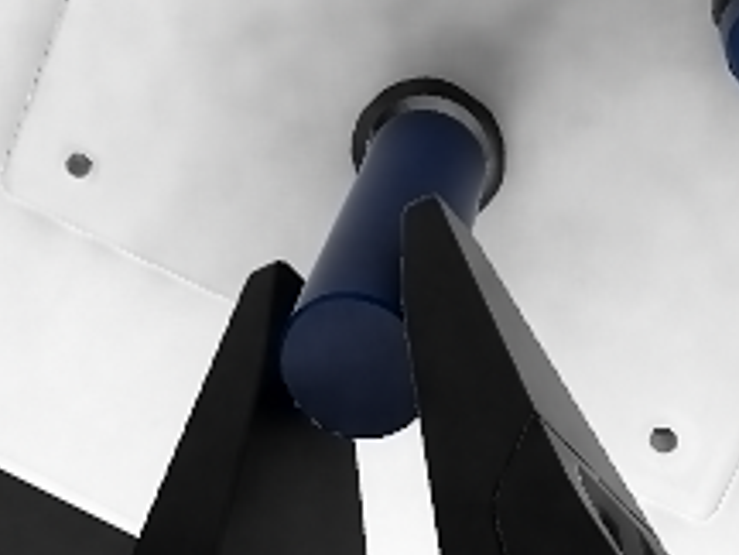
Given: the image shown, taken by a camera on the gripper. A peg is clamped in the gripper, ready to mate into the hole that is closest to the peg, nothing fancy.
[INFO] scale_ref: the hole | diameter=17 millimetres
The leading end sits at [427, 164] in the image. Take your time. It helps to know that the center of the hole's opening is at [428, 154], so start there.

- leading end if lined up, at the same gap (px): [426, 162]
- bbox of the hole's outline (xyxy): [366, 95, 490, 214]
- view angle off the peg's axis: 26°
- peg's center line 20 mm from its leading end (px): [403, 233]
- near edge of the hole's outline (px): [443, 97]
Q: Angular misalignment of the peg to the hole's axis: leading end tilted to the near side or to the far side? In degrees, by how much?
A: 2° to the near side
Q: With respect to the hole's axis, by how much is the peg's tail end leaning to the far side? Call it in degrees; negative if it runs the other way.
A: 2
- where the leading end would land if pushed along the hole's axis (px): [429, 157]
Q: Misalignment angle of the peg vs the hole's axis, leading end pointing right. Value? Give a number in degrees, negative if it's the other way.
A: 2
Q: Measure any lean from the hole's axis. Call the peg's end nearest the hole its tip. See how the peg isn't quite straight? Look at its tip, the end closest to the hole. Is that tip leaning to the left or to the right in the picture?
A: Right
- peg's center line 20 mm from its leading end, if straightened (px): [410, 229]
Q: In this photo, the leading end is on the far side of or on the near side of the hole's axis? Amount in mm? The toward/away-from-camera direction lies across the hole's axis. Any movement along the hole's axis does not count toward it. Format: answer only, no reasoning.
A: 0.2 mm to the far side
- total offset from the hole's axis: 0.4 mm
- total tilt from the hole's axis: 3°
